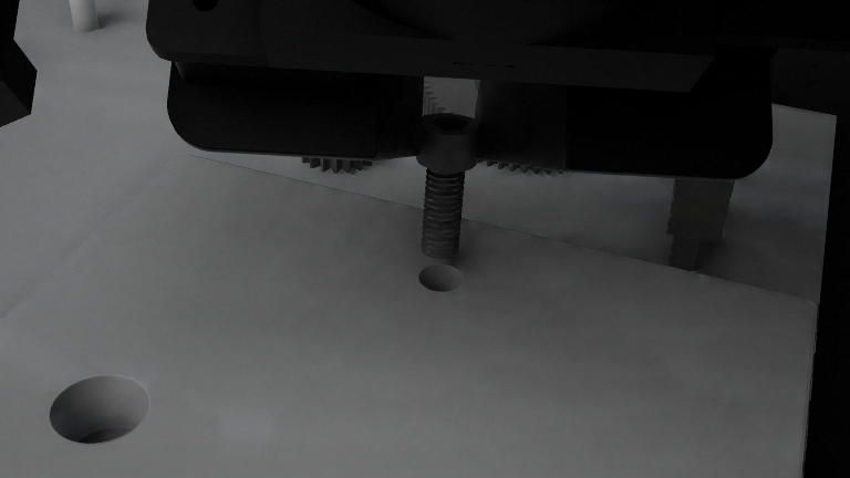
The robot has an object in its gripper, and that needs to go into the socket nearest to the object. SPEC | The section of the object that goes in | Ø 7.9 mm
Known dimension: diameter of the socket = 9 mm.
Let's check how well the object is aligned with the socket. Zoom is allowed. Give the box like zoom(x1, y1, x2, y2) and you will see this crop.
zoom(300, 140, 540, 380)
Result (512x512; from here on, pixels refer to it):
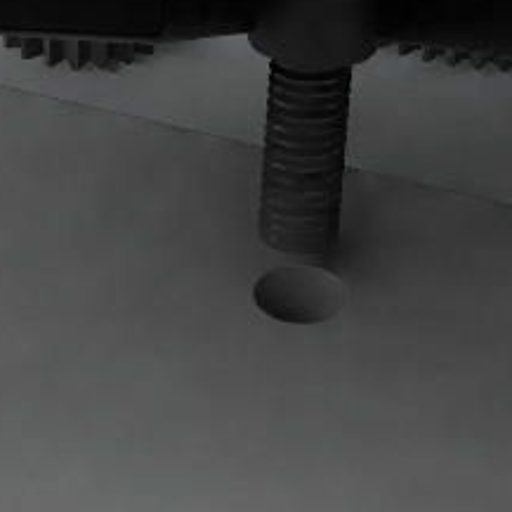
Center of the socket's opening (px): (300, 293)
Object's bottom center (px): (297, 235)
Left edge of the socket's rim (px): (254, 290)
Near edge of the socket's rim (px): (299, 322)
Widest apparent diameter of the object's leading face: 81 px
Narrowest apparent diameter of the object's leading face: 38 px
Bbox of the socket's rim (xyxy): [254, 265, 346, 322]
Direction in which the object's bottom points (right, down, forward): [-0.06, 0.89, 0.46]
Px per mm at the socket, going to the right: 10.2
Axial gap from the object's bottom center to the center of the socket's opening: 4.5 mm
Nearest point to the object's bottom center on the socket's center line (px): (303, 256)
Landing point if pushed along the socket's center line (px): (295, 271)
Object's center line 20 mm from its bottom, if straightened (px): (308, 60)
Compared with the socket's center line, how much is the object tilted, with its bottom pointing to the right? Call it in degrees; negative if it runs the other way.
-1
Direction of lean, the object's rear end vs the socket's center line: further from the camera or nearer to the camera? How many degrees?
Further, 9°
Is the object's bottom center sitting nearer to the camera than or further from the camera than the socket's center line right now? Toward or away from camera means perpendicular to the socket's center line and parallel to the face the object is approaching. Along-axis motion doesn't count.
Further
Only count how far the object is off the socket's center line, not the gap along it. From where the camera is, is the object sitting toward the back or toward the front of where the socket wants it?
back
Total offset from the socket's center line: 3.5 mm
